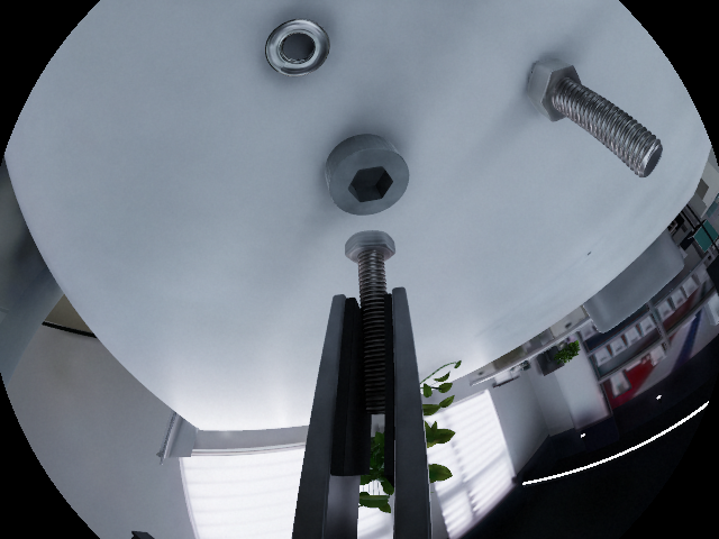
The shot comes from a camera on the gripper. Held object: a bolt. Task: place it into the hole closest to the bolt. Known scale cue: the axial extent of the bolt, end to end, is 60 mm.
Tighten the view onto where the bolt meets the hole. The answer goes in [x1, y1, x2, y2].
[260, 120, 670, 530]
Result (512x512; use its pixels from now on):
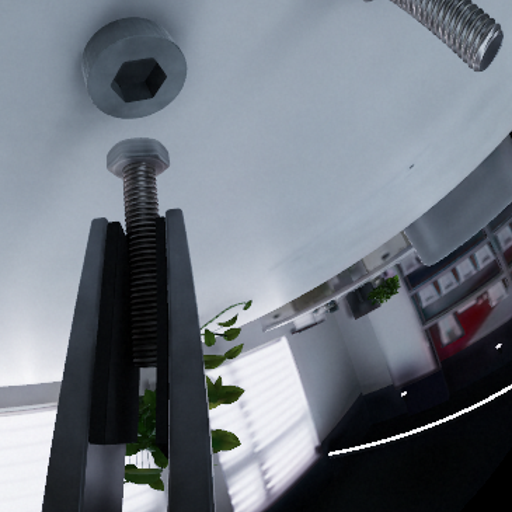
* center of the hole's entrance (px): x=139, y=81
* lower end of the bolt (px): x=137, y=151
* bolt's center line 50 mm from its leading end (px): x=149, y=327
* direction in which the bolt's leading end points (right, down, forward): [-0.05, -0.92, 0.39]
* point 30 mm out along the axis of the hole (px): x=168, y=146
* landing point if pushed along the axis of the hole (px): x=120, y=104
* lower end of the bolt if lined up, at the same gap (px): x=159, y=126
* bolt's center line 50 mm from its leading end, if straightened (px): x=192, y=316
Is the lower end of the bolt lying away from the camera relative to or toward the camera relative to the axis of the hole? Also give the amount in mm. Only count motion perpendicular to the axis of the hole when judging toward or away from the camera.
away, 6.7 mm
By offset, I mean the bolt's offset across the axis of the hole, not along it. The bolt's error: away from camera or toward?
Away from the camera.
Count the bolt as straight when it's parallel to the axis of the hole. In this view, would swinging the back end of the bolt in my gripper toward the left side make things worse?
Yes
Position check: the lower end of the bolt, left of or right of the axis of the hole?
left
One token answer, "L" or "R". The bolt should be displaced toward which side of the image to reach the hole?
R
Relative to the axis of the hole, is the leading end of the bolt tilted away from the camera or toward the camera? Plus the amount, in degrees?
toward, 9°
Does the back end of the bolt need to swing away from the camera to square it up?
No
